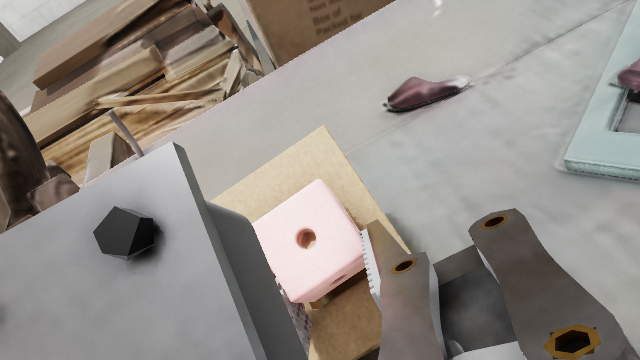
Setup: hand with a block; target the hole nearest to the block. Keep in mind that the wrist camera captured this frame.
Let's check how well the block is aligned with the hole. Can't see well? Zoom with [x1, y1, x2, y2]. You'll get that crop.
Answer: [190, 120, 430, 360]
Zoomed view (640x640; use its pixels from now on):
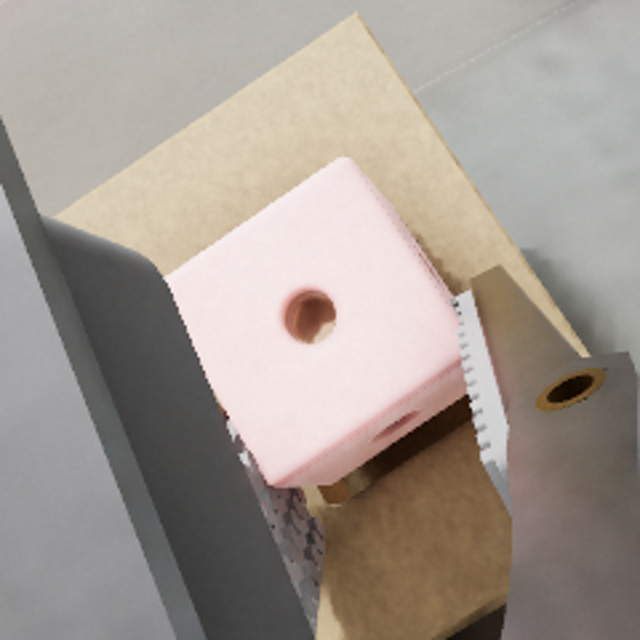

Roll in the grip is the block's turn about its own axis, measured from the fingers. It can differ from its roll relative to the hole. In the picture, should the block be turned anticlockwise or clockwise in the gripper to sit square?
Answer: clockwise

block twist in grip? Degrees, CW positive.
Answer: -7.8°

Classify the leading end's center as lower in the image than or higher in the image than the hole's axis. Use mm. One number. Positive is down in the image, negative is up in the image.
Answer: -2.5

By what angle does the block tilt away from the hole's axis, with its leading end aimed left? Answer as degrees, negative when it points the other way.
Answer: 0.6
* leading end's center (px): (358, 340)
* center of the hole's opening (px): (365, 358)
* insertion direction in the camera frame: [0.23, 0.23, 0.95]
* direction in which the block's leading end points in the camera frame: [0.21, 0.24, 0.95]

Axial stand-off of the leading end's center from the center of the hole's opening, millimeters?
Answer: Unclear from nearly end-on: probably 0 to 9 mm. A look from the side would help.
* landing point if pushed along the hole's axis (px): (359, 341)
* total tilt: 0.6°
